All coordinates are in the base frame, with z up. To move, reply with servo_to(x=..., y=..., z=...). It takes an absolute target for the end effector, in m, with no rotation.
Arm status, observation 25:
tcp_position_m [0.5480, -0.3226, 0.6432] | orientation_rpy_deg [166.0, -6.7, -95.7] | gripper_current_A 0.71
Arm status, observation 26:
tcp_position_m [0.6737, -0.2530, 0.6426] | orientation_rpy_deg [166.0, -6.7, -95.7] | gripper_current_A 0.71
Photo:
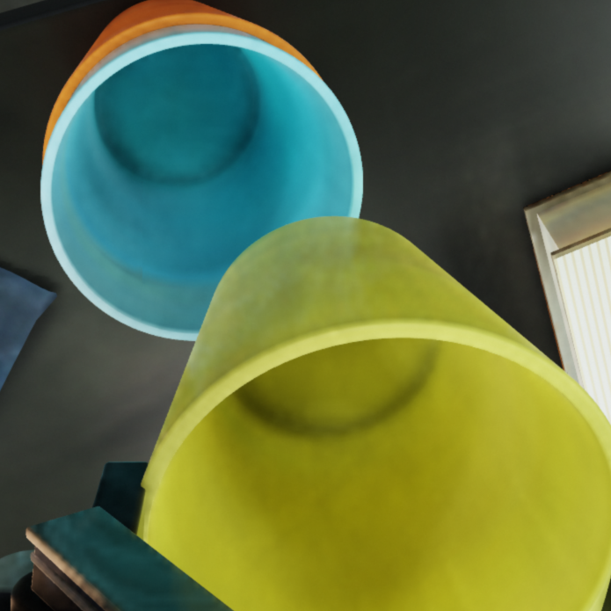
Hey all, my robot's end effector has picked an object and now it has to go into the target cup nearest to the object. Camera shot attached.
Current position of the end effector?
[0.6737, -0.2530, 0.6426]
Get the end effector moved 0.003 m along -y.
servo_to(x=0.6737, y=-0.2560, z=0.6426)
